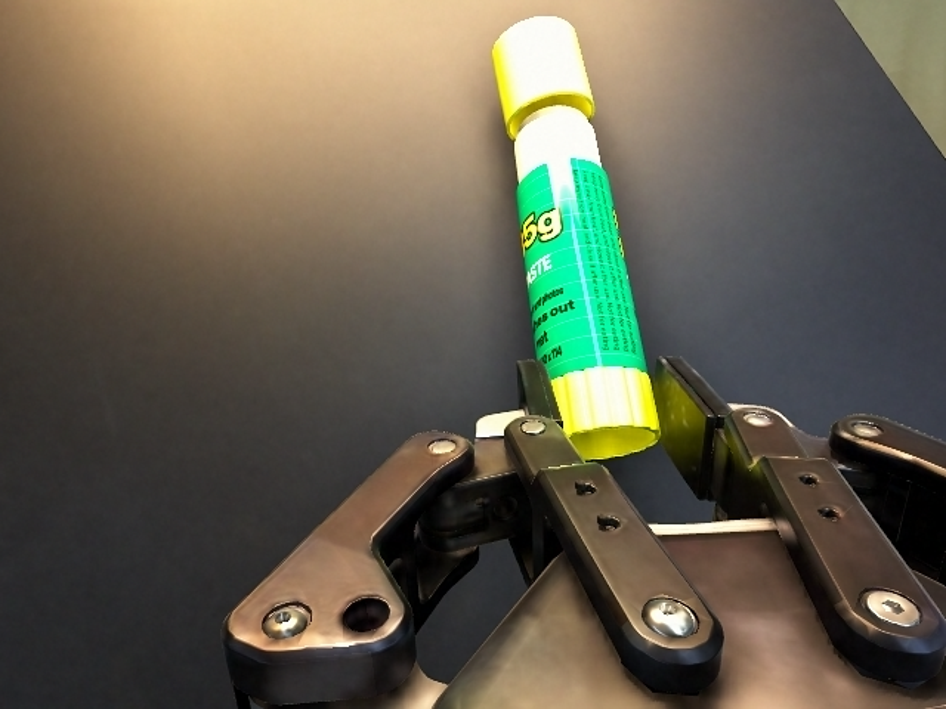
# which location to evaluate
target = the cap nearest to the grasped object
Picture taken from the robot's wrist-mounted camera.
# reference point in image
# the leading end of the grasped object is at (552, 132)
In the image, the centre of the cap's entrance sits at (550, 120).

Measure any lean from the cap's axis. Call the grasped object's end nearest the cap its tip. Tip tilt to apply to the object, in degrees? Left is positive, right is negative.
+3°

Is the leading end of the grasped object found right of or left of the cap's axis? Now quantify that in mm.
0.2 mm left

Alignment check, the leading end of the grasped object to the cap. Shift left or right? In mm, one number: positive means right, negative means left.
0.2

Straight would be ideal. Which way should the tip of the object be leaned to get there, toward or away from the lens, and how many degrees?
Toward the lens, 12°

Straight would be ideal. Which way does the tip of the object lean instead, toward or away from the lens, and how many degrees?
Away from the lens, 12°

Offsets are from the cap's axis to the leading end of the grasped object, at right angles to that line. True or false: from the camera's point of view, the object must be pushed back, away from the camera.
False
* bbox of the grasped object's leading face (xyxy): [516, 104, 589, 158]
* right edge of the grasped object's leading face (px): (589, 123)
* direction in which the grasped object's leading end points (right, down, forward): [-0.07, -0.90, 0.43]
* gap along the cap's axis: 3.7 mm
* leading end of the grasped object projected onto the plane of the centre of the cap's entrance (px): (550, 123)
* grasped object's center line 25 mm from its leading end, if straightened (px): (567, 199)
